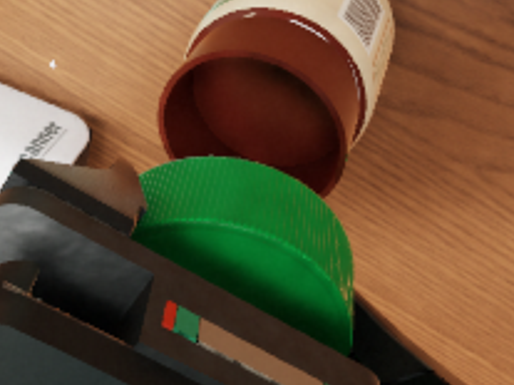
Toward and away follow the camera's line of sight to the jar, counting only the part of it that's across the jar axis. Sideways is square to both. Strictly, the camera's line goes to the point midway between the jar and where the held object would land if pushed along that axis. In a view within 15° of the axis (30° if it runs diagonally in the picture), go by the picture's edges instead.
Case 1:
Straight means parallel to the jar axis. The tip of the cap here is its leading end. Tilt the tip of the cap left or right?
Right
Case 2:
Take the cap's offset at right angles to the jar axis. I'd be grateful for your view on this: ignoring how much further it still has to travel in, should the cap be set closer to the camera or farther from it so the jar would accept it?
closer
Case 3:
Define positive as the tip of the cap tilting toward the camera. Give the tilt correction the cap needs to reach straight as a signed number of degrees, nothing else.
7
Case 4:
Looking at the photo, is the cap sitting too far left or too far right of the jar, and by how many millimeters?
Too far right, 8.8 mm
